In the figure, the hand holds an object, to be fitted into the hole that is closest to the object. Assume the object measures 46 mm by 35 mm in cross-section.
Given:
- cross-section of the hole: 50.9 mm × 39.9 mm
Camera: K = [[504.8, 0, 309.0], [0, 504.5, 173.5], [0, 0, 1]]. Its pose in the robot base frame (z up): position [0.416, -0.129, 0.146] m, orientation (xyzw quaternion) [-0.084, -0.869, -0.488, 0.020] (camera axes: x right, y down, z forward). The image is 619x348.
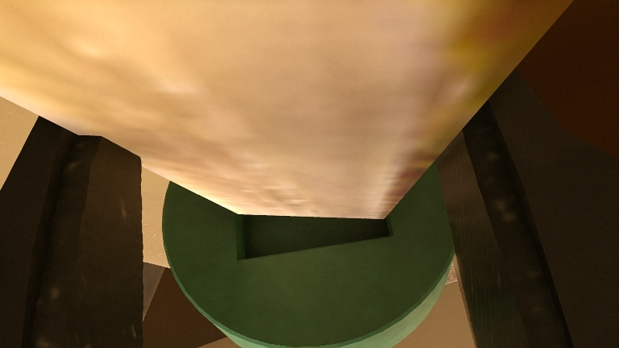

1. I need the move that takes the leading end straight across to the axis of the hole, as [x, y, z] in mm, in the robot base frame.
[3.8, 0.0, 3.6]
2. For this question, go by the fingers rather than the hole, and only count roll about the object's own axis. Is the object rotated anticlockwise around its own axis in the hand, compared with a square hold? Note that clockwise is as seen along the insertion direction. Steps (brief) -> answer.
Across its leading end, its midline runs from (241, 160) to (384, 164)
Square in the fingers, that would run from (242, 172) to (383, 151)
So it's rolled about 10° clockwise
Answer: no
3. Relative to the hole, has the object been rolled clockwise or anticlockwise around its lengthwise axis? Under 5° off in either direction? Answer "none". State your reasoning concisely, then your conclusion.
Across its leading end, its midline runs from (241, 160) to (384, 164)
Matched to the hole, that would run from (242, 173) to (383, 150)
So it's rolled about 11° clockwise
Answer: clockwise
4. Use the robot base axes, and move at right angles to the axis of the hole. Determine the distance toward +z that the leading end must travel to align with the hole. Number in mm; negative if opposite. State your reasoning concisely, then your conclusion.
Move to the right ≈ -4.1 mm, along [-1.00, 0.00, -0.09]
Move further from the camera ≈ -3.2 mm, along [0.09, 0.00, -1.00]
z: -4.1 × -0.09 + -3.2 × -1.0 = 3.6 mm
Answer: 3.6
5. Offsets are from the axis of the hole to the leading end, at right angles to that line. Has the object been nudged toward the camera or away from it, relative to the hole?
Away from it
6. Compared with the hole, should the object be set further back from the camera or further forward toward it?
Further forward
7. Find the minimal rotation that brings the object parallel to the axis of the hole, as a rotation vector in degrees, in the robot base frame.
[21, 0, 1]
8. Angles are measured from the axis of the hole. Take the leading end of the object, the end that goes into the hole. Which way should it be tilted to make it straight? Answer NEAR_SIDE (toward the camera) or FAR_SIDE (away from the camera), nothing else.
NEAR_SIDE
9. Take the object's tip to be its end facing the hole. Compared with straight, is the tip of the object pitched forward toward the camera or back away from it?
The tip is pitched back away from the camera.
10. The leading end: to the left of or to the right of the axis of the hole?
right
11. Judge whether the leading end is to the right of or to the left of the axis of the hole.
right
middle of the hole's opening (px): (307, 194)
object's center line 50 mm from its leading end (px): (299, 116)
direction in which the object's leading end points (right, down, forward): [0.07, 0.18, 0.98]
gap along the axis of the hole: 13.8 mm
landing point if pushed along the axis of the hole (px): (317, 183)
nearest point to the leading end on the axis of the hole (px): (302, 173)
